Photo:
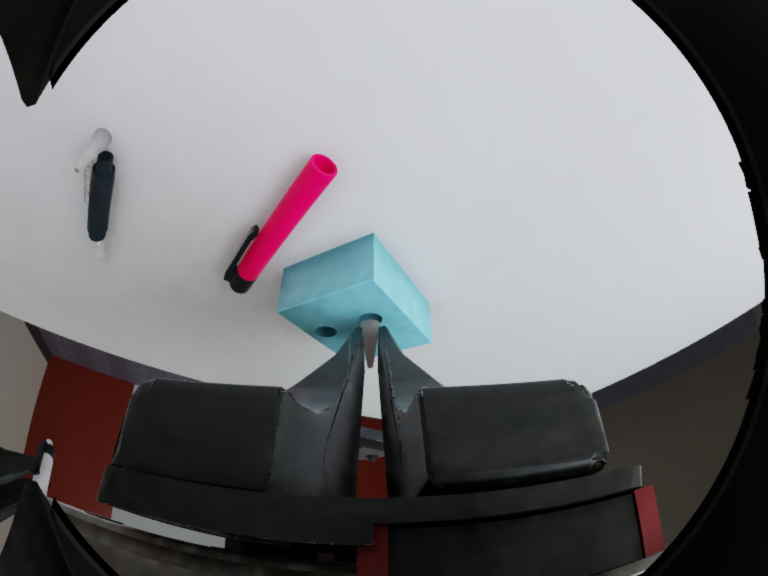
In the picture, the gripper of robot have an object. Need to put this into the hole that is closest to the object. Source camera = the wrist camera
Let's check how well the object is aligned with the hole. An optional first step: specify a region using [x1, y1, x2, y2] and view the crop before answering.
[320, 290, 420, 390]
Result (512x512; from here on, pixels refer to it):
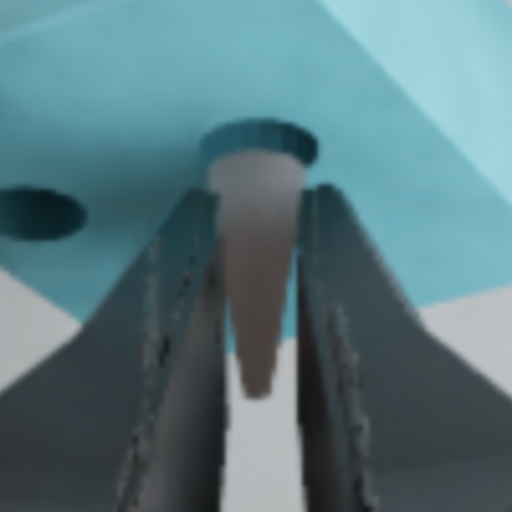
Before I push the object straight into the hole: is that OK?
No. Swing the object's rear end 6 deg toward the camera, pivoting on its leading end. Then push it straight in.
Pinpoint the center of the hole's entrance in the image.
(258, 150)
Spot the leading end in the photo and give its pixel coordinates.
(257, 170)
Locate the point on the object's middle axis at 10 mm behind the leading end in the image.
(257, 287)
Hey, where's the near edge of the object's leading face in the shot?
(257, 150)
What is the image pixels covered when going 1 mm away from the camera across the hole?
6.3
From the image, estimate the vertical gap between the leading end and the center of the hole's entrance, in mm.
1.9
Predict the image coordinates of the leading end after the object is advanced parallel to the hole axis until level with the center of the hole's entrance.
(257, 150)
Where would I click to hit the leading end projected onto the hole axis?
(258, 170)
